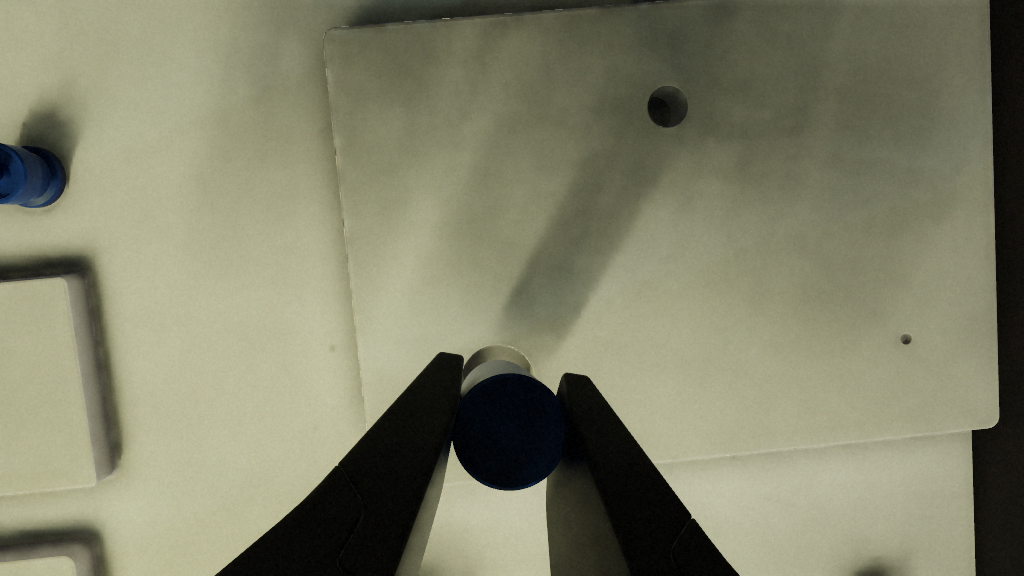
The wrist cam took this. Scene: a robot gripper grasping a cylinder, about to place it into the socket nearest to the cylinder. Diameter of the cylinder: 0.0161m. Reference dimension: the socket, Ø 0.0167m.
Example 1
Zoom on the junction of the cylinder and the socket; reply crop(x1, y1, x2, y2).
crop(360, 296, 640, 576)
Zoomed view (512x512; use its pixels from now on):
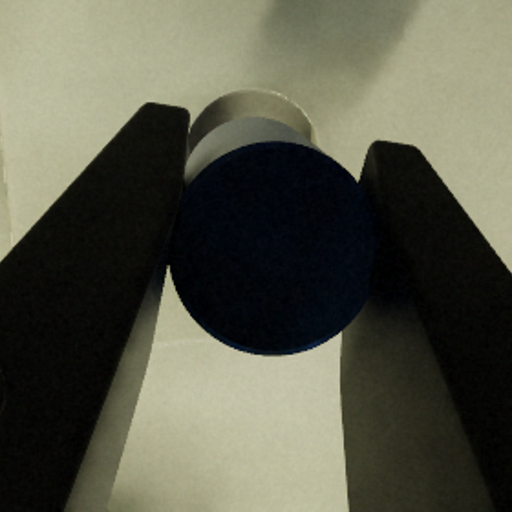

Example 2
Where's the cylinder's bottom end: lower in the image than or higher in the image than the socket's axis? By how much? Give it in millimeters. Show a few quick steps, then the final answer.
Leading end at [253, 188], socket at [252, 155]
Gap along the axis ≈ 17.6 mm
Pushed straight in, it lands at [249, 154]
Its miss has a component of 1.4 px toward the top of the picture
Scale that way ≈ 7.82 px/mm
Offset = 1.4 / 7.82 = 0.2 mm
=> 0.2 mm higher

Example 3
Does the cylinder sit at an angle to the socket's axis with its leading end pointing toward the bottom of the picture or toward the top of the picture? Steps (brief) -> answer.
Leading end at [253, 188]
30 mm back along its center line: [264, 219]
If it were straight, that would be at [263, 271]
The difference has a component of 50.6 px toward the top of the picture
At about 10.87 px/mm, that's 50.6 / 10.87 = 4.7 mm
Its tail end leans asin(4.7 / 30) = 9° that way, so its leading end points toward the bottom of the picture
=> down

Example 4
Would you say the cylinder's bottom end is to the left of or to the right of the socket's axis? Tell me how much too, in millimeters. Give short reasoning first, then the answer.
Leading end at [253, 188], socket at [252, 155]
Gap along the axis ≈ 17.6 mm
Pushed straight in, it lands at [249, 154]
Its miss has a component of 2.7 px to the left
Scale that way ≈ 7.96 px/mm
Offset = 2.7 / 7.96 = 0.3 mm
=> 0.3 mm left

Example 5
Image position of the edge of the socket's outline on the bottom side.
[252, 221]

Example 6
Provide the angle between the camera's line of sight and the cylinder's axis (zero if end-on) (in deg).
6

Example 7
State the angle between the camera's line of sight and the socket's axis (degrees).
13

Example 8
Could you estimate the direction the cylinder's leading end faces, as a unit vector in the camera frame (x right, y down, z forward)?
[-0.05, 0.06, 1.00]

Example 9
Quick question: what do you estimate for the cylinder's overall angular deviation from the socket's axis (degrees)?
9
